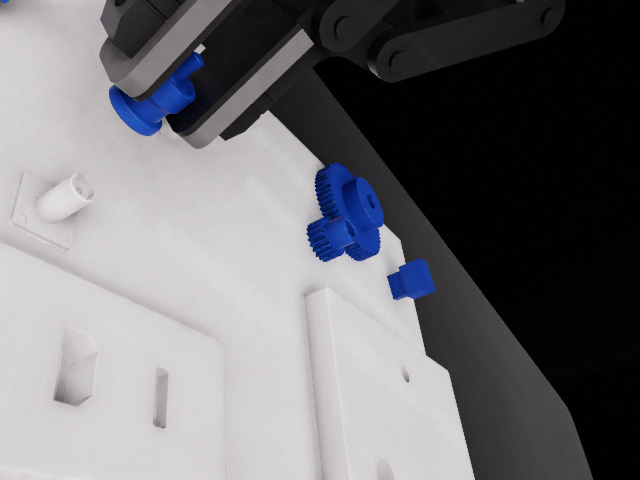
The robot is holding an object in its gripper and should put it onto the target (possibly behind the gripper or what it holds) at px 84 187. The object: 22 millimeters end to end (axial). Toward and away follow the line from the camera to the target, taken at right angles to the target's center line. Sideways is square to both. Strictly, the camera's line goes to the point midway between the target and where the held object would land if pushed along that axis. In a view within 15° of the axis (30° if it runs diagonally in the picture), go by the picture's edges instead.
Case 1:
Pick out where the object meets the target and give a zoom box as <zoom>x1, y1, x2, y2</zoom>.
<zoom>0, 20, 260, 280</zoom>
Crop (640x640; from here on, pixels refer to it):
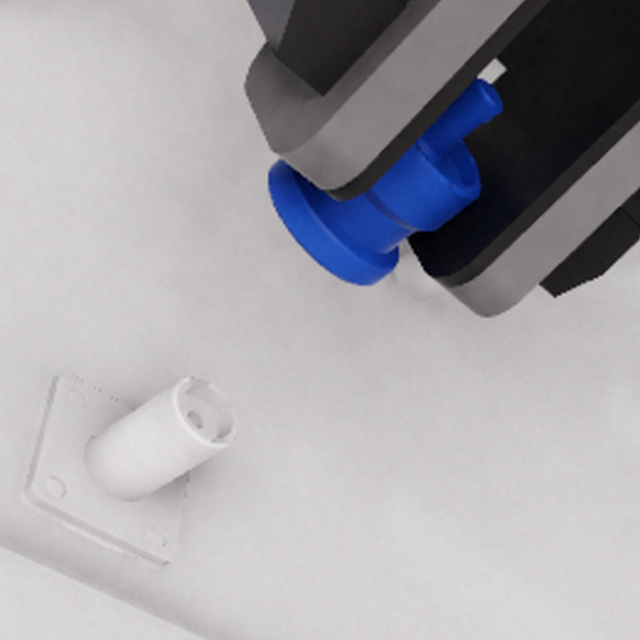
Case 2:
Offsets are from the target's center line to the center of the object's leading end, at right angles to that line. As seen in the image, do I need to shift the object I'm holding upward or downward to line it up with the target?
downward
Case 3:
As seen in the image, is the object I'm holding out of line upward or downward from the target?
upward
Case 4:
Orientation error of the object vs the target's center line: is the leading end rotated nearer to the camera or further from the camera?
nearer
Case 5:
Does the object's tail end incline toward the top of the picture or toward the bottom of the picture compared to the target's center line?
up
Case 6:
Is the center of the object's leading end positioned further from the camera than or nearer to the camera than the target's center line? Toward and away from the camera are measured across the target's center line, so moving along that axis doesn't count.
nearer
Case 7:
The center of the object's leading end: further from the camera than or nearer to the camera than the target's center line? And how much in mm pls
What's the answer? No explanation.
2.0 mm nearer
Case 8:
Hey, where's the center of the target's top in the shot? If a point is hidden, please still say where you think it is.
[208, 411]
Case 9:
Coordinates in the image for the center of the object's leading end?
[323, 227]
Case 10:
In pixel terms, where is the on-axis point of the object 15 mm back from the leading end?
[438, 135]
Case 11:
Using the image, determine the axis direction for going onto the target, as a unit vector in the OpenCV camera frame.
[-0.84, 0.38, 0.40]
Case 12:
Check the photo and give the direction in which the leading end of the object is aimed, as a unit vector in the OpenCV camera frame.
[-0.81, 0.51, 0.28]
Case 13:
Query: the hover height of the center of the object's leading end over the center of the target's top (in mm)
26.7
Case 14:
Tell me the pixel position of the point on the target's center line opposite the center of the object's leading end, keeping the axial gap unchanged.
[388, 299]
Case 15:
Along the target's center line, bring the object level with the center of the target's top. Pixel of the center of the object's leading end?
[142, 347]
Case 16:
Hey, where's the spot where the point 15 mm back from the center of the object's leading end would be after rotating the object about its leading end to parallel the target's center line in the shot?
[437, 150]
